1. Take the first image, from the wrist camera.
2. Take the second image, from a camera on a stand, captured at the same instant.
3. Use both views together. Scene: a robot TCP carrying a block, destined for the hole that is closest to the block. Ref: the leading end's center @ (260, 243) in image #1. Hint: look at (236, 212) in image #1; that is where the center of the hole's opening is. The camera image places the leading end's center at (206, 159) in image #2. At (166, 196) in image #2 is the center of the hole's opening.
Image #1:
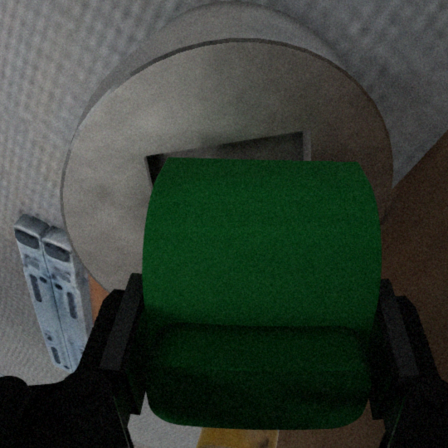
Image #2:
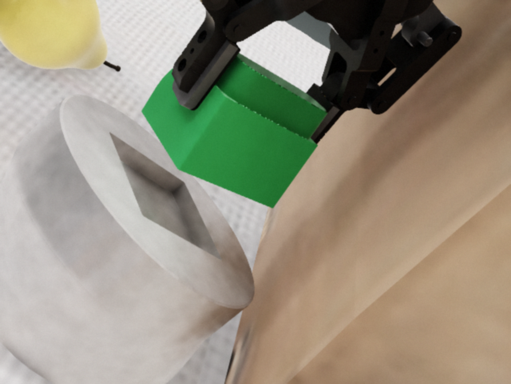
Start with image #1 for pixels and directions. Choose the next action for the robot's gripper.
Tilt the block's tail end 11° right and 10° farther from the camera, pivoting on its leading end. Twist it 6° counterclockwise, as seen from its tail end. Move the block 4.8 mm left and 4.7 mm farther from the camera. Then guide it straight in.
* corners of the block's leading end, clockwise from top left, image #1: (166, 156), (359, 161), (338, 310), (177, 306)
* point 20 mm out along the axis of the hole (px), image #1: (246, 243)
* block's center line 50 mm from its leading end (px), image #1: (260, 347)
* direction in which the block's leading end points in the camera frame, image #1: [0.03, -0.29, 0.96]
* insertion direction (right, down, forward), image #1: [-0.20, -0.40, 0.89]
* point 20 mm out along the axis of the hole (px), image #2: (194, 172)
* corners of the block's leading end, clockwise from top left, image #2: (140, 110), (228, 150), (273, 208), (177, 169)
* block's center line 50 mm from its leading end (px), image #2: (259, 78)
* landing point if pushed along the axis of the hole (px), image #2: (167, 192)
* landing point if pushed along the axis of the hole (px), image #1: (244, 199)
